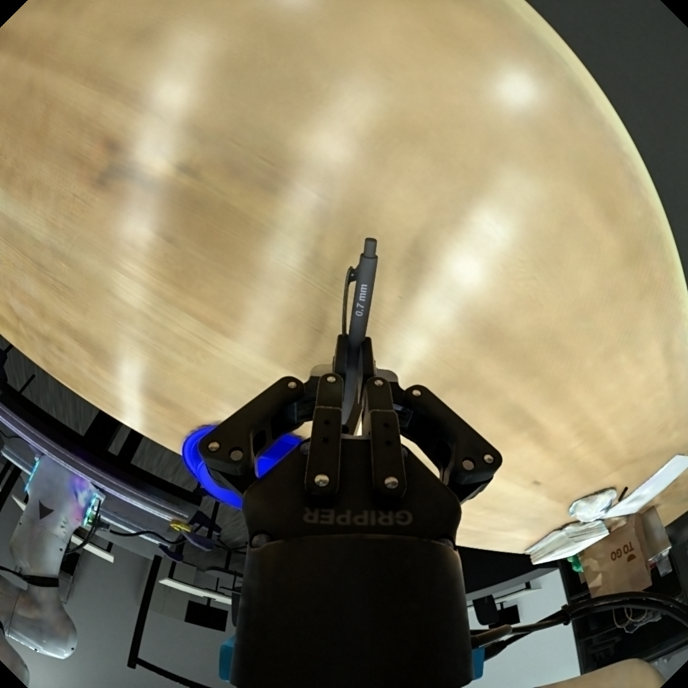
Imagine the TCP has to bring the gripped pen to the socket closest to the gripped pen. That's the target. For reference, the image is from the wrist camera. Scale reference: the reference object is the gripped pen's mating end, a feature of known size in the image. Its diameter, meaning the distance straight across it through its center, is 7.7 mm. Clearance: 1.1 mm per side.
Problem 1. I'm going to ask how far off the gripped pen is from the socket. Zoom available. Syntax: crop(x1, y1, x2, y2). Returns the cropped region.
crop(280, 370, 380, 470)
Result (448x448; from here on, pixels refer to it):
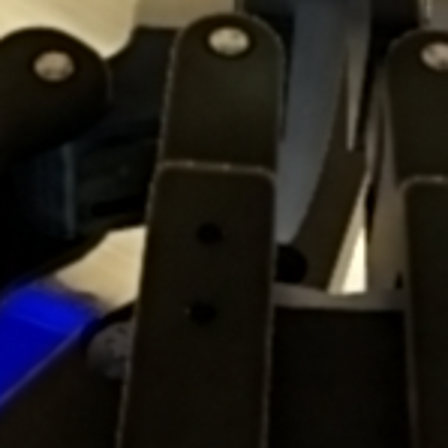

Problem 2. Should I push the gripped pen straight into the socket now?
Yes. It's lined up and straight, so slide it straight in.

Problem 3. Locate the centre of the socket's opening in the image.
[278, 265]

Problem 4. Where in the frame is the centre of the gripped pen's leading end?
[281, 234]

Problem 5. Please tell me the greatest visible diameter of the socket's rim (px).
59 px

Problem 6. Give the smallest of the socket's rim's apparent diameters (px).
45 px

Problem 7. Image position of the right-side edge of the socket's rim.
[307, 269]

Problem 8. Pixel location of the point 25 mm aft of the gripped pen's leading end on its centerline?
[296, 130]

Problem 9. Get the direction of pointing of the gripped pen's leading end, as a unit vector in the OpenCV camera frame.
[-0.09, 0.81, 0.58]

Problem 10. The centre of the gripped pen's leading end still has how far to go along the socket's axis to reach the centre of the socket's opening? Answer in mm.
7.8 mm

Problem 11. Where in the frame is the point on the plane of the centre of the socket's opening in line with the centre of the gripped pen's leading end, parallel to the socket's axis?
[277, 263]

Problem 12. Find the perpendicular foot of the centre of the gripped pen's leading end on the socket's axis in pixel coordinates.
[282, 237]

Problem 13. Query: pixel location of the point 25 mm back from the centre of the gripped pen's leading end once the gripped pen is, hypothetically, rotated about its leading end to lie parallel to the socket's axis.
[296, 131]

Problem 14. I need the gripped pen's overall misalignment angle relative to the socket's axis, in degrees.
0.5°
